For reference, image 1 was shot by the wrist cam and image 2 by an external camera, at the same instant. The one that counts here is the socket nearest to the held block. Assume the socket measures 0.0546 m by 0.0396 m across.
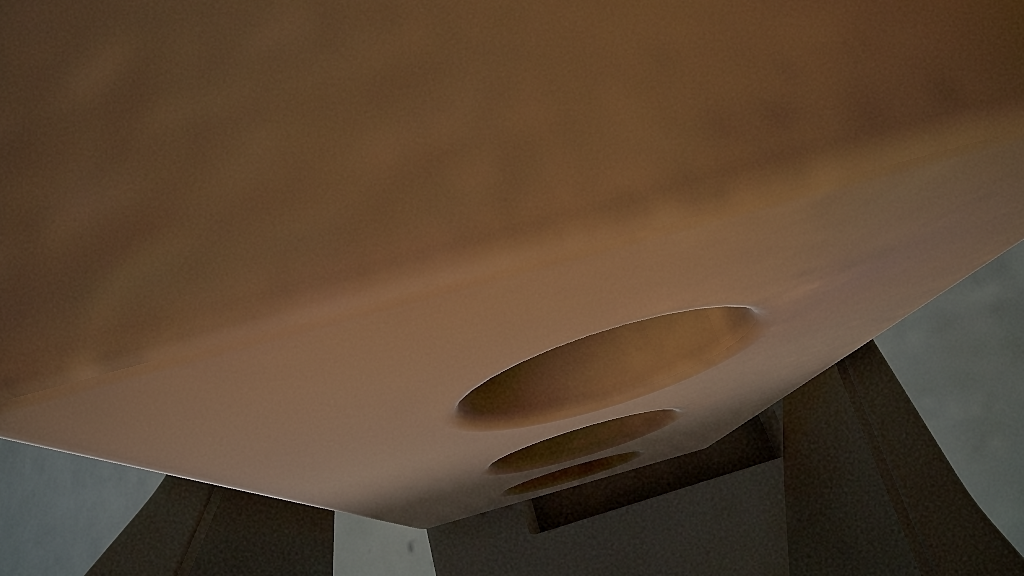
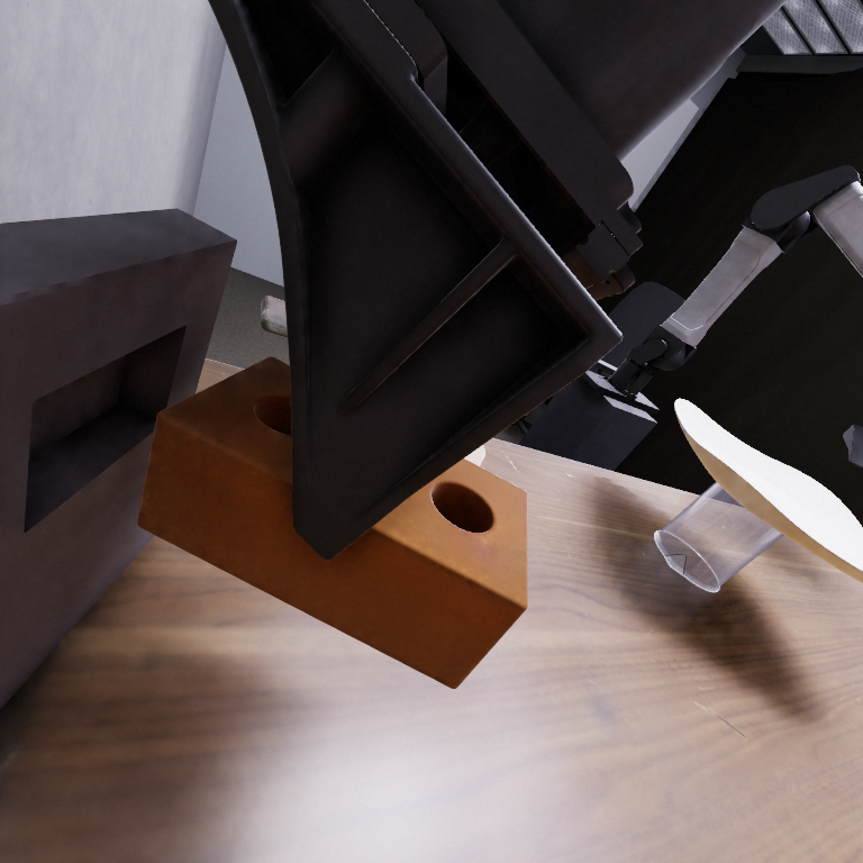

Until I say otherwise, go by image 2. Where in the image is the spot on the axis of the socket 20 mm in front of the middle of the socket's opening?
(188, 448)
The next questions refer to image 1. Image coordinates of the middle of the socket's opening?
(626, 401)
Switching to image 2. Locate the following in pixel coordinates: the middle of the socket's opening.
(115, 416)
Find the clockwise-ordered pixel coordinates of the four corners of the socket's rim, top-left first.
(32, 401), (187, 324), (162, 424), (23, 534)
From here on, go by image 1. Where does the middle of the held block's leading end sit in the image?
(536, 385)
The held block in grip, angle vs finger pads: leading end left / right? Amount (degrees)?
left, 3 degrees
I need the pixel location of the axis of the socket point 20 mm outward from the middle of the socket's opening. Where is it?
(622, 378)
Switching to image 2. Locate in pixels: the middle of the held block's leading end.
(209, 430)
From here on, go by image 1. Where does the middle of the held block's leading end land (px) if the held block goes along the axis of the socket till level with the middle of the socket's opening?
(550, 406)
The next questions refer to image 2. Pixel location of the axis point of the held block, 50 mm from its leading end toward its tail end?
(352, 505)
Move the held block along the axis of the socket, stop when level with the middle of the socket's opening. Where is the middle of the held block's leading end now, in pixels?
(149, 403)
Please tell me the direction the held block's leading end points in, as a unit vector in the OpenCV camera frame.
[-0.88, -0.47, -0.02]
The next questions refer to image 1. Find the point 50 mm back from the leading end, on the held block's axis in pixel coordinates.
(533, 284)
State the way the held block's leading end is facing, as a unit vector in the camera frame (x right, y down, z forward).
[0.04, 0.38, 0.93]
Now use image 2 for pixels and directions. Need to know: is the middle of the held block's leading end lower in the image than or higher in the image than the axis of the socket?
higher
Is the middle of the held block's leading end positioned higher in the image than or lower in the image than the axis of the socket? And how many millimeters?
higher, 7.1 mm
